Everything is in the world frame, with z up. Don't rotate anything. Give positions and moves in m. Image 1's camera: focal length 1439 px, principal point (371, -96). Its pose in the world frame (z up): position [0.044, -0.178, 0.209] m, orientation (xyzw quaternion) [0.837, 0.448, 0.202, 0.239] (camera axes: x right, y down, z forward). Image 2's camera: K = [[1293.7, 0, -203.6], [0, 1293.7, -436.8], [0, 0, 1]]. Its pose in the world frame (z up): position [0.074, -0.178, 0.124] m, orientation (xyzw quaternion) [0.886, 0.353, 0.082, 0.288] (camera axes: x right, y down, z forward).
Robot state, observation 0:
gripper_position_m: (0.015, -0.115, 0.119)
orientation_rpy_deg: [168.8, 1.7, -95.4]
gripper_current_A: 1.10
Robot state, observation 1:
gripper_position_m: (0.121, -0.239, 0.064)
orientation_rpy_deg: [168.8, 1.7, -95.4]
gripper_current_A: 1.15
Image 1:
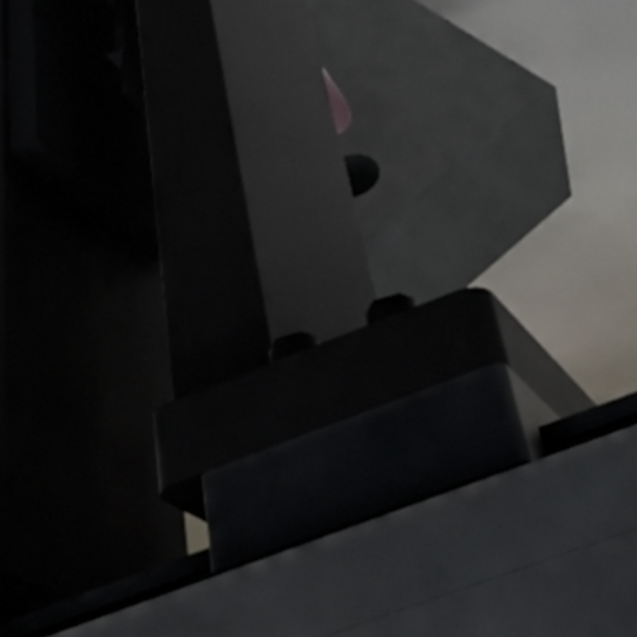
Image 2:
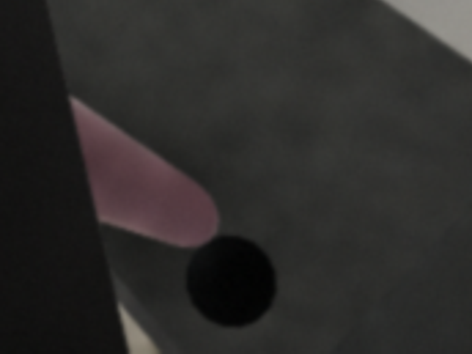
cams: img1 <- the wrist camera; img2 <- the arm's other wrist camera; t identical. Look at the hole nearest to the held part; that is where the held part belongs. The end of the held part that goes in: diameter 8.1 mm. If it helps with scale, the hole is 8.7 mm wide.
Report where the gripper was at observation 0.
(0.015, -0.115, 0.119)

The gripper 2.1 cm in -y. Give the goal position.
(0.121, -0.260, 0.064)

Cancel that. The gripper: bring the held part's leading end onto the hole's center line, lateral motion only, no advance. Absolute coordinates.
(0.121, -0.239, 0.064)
